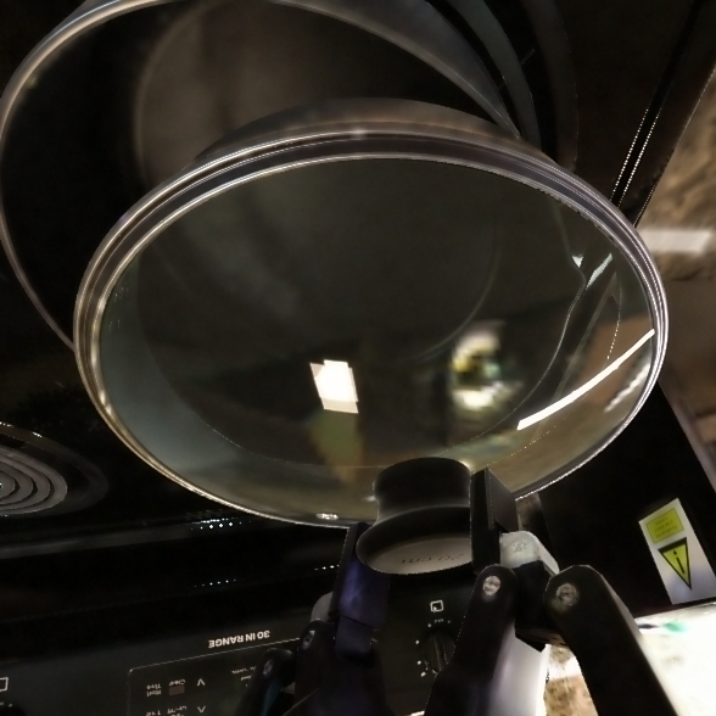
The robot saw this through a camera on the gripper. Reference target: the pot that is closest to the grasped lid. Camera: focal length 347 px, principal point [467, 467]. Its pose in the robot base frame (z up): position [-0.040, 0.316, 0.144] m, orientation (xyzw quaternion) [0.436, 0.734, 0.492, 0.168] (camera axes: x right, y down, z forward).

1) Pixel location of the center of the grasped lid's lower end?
[411, 387]
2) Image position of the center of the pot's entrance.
[354, 358]
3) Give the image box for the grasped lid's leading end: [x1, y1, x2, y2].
[133, 100, 620, 482]
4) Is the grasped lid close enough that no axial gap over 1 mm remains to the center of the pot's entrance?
no
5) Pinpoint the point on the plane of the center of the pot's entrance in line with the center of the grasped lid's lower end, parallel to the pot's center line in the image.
[408, 368]
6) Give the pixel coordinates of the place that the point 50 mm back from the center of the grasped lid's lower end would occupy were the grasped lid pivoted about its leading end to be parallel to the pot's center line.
[423, 479]
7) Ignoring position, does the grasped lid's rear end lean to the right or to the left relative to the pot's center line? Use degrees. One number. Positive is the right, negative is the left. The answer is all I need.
-1
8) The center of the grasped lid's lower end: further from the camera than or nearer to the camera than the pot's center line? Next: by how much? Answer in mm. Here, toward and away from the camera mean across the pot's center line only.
further, 7 mm
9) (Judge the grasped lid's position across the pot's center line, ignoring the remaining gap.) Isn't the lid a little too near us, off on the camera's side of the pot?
No
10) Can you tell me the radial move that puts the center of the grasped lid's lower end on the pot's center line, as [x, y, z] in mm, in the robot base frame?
[4.5, -25.6, 0.0]
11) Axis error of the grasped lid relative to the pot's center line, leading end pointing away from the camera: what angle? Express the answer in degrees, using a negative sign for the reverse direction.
1
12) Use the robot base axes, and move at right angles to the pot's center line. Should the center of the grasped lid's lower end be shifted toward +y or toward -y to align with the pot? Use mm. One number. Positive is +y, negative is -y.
-26
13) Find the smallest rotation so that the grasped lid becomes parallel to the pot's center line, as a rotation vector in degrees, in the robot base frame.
[-1, 0, 0]
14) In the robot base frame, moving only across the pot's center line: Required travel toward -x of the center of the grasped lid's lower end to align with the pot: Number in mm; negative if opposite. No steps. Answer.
-4
